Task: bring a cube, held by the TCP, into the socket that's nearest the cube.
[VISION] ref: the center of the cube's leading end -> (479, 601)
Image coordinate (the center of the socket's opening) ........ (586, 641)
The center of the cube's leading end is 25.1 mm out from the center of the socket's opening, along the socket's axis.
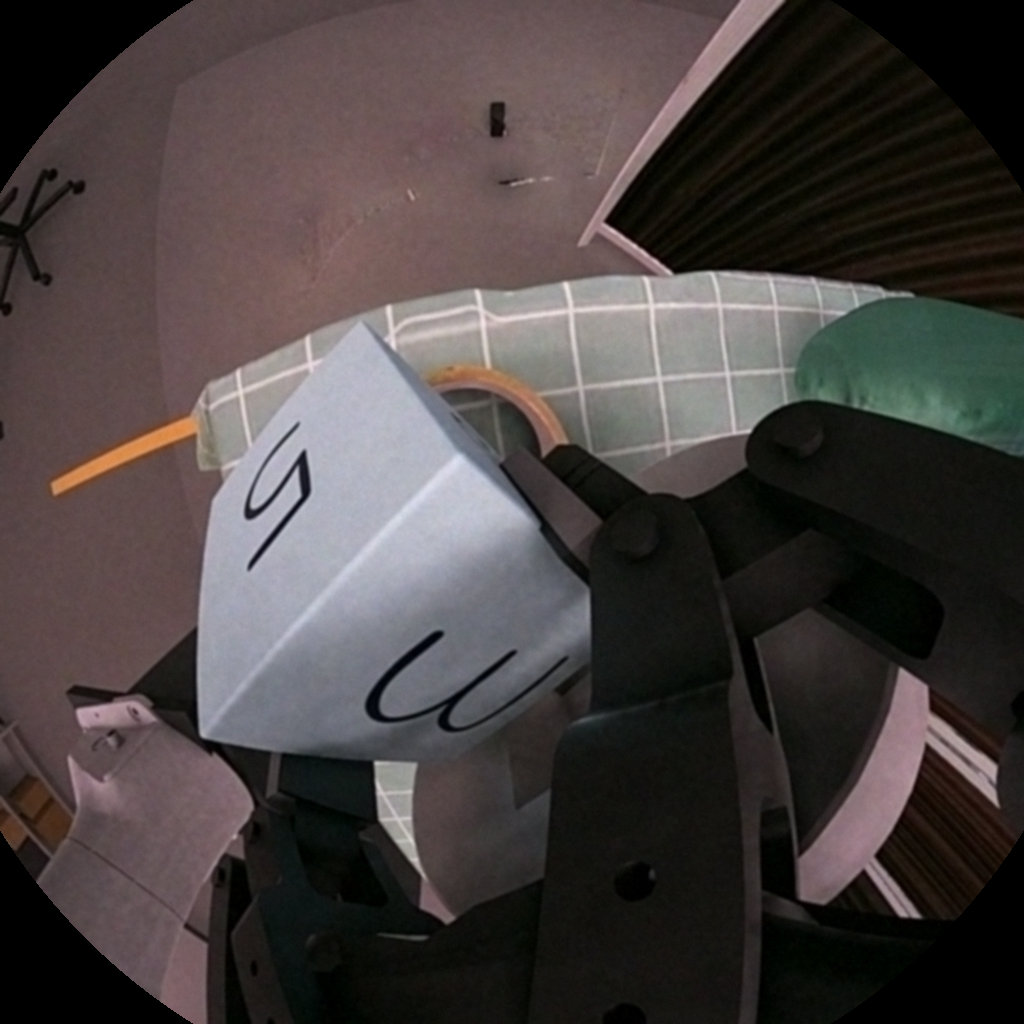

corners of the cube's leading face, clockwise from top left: (378, 587), (507, 463), (641, 617), (448, 763)
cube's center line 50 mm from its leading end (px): (345, 529)
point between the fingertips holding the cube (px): (419, 601)
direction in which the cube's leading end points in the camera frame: [0.51, 0.45, 0.73]
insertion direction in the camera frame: [0.73, 0.65, 0.22]
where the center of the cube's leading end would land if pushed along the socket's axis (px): (540, 648)
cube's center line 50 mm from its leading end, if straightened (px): (345, 488)
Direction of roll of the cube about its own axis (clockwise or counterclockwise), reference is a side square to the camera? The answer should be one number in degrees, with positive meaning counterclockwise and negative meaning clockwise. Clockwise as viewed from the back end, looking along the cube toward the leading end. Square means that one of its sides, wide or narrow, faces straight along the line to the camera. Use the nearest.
-27
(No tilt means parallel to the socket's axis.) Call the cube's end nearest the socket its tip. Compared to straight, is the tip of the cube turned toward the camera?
No
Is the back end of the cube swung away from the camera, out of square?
No
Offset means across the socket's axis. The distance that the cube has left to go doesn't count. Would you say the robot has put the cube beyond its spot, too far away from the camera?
Yes
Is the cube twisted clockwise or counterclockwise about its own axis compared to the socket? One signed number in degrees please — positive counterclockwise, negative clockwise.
-1
